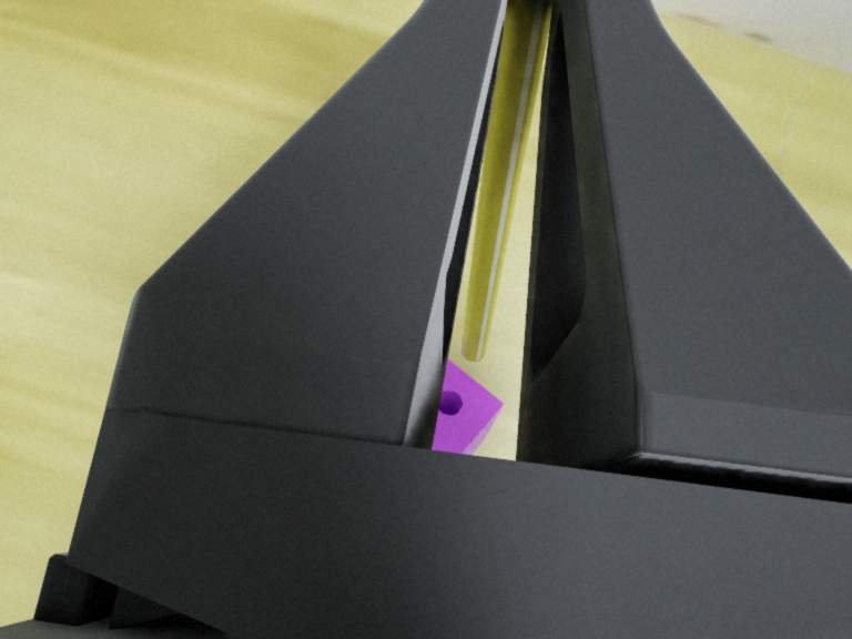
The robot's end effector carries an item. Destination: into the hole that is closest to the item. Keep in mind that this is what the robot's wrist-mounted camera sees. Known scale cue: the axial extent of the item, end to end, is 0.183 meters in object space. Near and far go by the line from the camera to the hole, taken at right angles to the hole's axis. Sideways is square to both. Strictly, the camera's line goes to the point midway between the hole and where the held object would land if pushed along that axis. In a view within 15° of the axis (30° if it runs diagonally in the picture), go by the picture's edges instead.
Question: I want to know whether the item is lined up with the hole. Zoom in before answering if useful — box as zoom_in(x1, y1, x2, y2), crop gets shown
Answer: zoom_in(350, 270, 530, 450)
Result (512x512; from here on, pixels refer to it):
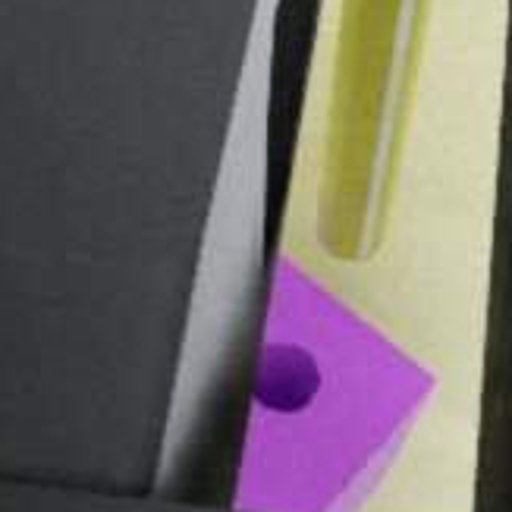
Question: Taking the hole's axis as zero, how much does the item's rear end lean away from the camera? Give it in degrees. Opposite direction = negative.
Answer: -5
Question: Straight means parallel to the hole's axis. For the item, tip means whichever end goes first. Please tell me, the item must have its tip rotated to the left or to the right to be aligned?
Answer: To the left.
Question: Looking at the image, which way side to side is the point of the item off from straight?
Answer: Right
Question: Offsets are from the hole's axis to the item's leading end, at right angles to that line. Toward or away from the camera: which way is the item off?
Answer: Away from the camera
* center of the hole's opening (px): (282, 376)
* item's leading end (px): (351, 228)
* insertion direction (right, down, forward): [-0.14, 0.52, 0.84]
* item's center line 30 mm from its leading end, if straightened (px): (416, 68)
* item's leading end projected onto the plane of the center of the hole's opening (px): (305, 343)
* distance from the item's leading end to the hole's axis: 5.2 mm
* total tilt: 8°
